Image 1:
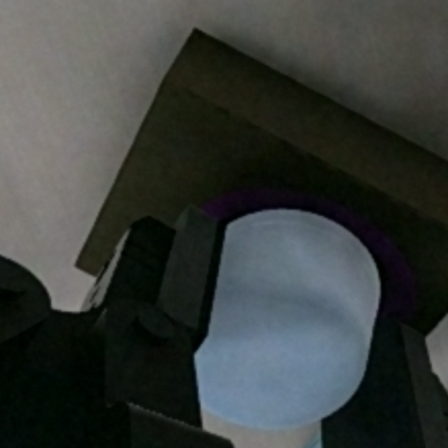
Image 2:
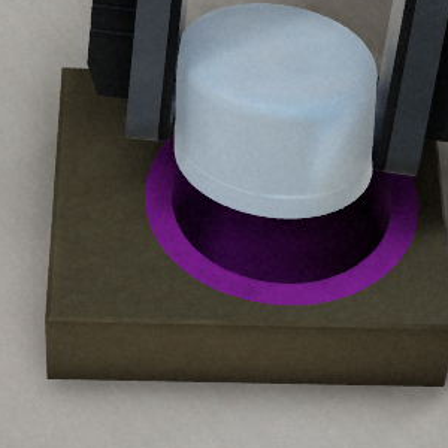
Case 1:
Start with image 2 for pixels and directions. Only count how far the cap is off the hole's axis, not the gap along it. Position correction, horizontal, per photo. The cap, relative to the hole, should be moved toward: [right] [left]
Right
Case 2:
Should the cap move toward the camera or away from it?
toward
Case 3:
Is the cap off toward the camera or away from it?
away
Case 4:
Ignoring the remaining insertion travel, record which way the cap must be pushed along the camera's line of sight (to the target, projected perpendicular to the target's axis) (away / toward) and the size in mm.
Toward, 3.6 mm
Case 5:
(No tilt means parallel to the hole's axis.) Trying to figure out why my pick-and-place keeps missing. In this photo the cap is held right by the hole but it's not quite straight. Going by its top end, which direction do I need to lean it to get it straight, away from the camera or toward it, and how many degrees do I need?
Toward the camera, 13°
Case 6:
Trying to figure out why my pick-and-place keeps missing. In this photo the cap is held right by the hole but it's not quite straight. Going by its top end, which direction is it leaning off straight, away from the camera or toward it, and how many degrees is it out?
Away from the camera, 13°
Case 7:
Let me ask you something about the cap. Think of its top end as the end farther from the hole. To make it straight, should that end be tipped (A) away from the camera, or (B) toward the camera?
B
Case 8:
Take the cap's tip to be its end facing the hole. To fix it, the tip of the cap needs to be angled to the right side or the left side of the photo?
It needs to be angled to the right side.
